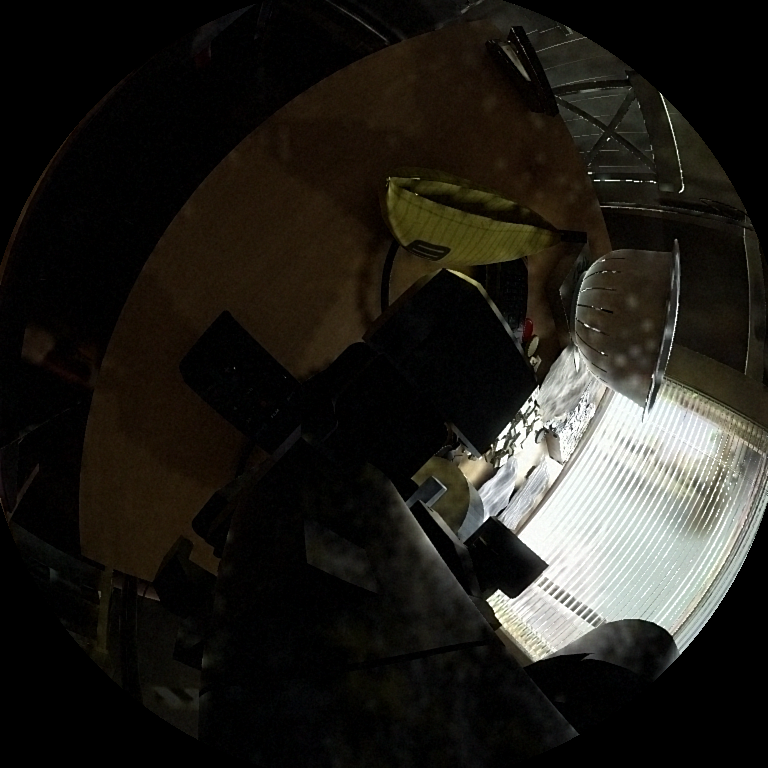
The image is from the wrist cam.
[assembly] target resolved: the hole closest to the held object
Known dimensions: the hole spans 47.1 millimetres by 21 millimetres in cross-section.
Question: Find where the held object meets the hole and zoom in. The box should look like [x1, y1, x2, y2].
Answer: [200, 400, 480, 680]
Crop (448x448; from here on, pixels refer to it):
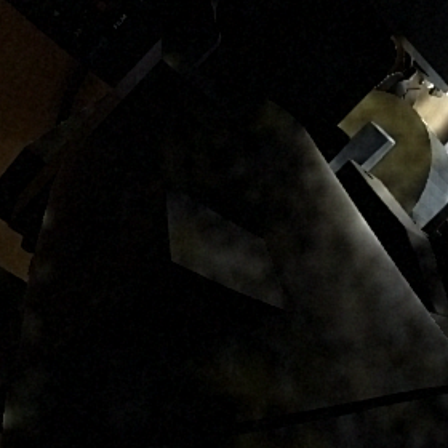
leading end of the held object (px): (314, 163)
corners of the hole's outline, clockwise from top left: (302, 181), (371, 118), (397, 144), (322, 210)
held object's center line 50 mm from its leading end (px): (244, 114)
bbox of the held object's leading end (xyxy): [281, 128, 350, 202]
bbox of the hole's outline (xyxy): [302, 118, 397, 210]
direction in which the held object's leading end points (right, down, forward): [0.62, 0.66, 0.43]
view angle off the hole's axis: 33°
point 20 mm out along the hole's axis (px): (329, 149)
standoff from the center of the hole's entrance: 4 mm
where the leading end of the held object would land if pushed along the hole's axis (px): (317, 165)

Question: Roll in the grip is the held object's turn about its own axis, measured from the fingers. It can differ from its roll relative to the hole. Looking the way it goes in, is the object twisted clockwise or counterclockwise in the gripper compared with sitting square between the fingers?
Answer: It's twisted counterclockwise in the gripper.

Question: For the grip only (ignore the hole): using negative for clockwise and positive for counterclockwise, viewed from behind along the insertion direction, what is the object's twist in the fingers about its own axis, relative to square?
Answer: 5°

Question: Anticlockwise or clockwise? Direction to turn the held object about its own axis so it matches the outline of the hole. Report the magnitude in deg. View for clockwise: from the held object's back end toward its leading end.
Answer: clockwise, 5°

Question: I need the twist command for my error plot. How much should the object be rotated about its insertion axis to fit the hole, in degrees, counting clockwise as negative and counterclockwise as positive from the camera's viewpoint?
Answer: -5°

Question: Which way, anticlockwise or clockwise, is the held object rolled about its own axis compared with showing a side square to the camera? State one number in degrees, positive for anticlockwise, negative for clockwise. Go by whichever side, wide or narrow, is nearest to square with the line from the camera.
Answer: -11

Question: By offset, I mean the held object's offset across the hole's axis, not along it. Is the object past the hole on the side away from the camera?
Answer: Yes

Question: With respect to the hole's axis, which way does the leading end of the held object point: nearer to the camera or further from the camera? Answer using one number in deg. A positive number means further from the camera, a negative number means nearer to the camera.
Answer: -10

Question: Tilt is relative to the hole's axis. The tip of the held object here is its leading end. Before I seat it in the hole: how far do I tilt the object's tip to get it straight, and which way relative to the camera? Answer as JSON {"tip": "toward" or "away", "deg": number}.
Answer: {"tip": "away", "deg": 10}
